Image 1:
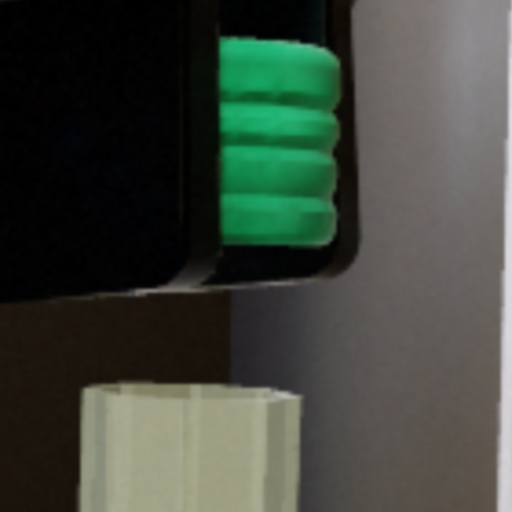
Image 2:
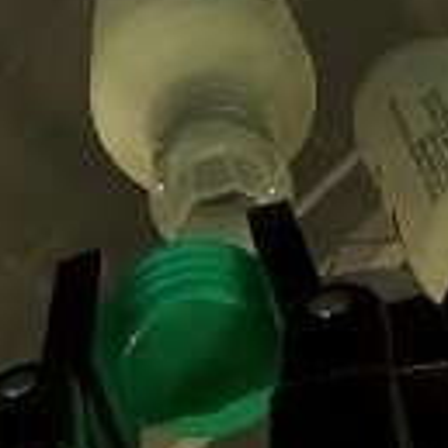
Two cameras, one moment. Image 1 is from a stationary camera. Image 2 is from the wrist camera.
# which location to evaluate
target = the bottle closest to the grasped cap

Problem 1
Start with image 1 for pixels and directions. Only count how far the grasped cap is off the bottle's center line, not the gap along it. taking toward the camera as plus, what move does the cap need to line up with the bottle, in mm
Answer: -7.5 mm
